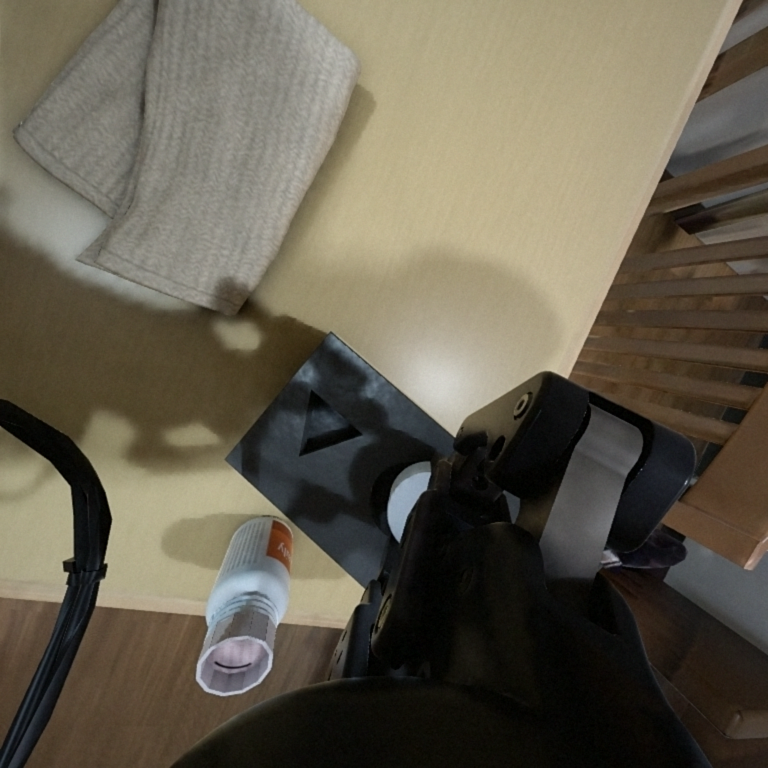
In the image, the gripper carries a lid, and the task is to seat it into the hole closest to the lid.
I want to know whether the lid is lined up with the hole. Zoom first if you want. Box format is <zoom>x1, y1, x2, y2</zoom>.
<zoom>340, 360, 550, 570</zoom>
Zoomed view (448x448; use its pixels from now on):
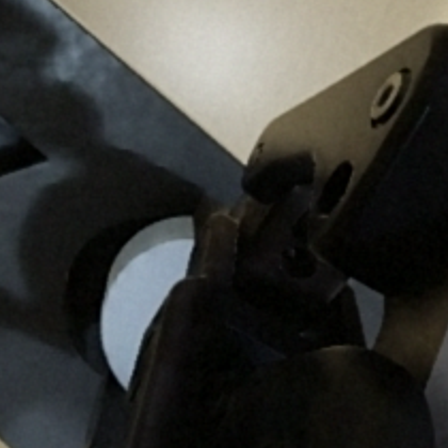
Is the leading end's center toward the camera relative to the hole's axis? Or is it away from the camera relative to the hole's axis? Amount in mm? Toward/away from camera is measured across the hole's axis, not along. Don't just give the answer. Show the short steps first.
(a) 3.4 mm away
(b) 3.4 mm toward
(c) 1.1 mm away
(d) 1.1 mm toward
Leading end at (191, 300), hole at (149, 305)
Gap along the axis ≈ 6.7 mm
Pushed straight in, it lands at (189, 290)
Its miss has a component of 12.5 px toward the camera
Scale that way ≈ 3.68 px/mm
Offset = 12.5 / 3.68 = 3.4 mm
Answer: b
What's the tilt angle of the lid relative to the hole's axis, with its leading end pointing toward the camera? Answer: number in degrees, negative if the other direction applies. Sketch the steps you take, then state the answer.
Leading end at (191, 300)
10 mm back along its center line: (192, 318)
If it were straight, that would be at (194, 318)
The difference has a component of 0.3 px away from the camera
At about 4.11 px/mm, that's 0.3 / 4.11 = 0.1 mm
Its back end leans asin(0.1 / 10) = 1° that way, so its leading end points toward the camera
Answer: 1
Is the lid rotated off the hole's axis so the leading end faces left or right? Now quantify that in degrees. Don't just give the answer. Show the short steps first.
Leading end at (191, 300)
10 mm back along its center line: (192, 318)
If it were straight, that would be at (194, 318)
The difference has a component of 1.6 px left
At about 4.14 px/mm, that's 1.6 / 4.14 = 0.4 mm
Its back end leans asin(0.4 / 10) = 2° that way, so its leading end points right
Answer: right, 2°
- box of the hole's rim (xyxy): [62, 218, 238, 392]
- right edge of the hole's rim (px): (238, 299)
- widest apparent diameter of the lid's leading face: 175 px
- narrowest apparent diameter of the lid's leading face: 165 px
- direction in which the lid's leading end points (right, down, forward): [0.12, -0.02, 0.99]
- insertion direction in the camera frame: [0.08, -0.01, 1.00]
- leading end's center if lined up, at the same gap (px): (149, 316)
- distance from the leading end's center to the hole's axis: 11.6 mm
